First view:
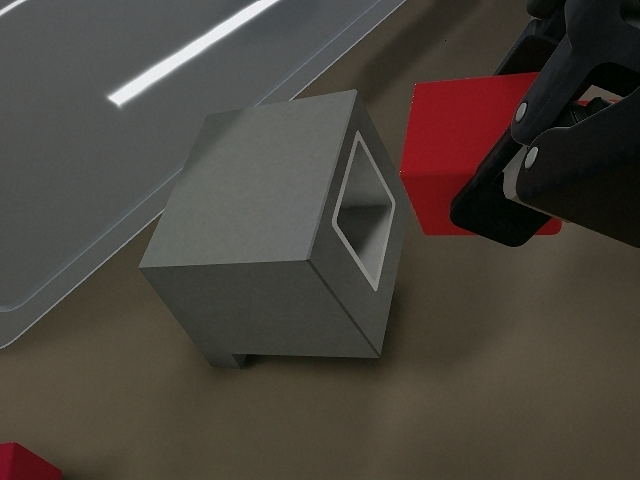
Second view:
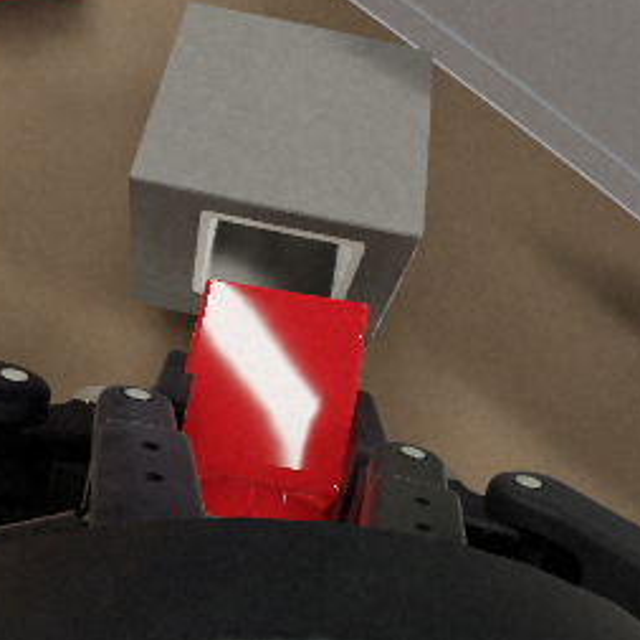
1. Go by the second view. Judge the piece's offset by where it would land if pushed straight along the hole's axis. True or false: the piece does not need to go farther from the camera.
False

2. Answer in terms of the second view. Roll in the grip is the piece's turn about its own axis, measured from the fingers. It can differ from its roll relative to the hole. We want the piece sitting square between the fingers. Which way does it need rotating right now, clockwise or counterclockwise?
It needs rotating clockwise, by 7°.

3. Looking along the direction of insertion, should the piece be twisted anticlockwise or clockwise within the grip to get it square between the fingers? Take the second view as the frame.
clockwise

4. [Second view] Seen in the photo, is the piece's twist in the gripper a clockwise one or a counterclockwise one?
It's a counterclockwise twist.

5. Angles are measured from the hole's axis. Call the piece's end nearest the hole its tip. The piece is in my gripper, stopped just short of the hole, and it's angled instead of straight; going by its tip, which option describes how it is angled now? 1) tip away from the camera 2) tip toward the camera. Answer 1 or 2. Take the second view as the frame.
2

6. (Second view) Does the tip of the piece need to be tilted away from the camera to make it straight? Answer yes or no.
yes

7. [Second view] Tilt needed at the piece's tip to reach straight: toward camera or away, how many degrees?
Away, 5°

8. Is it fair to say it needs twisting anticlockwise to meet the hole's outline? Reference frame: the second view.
No

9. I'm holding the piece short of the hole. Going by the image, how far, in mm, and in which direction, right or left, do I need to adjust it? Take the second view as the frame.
4.6 mm, left
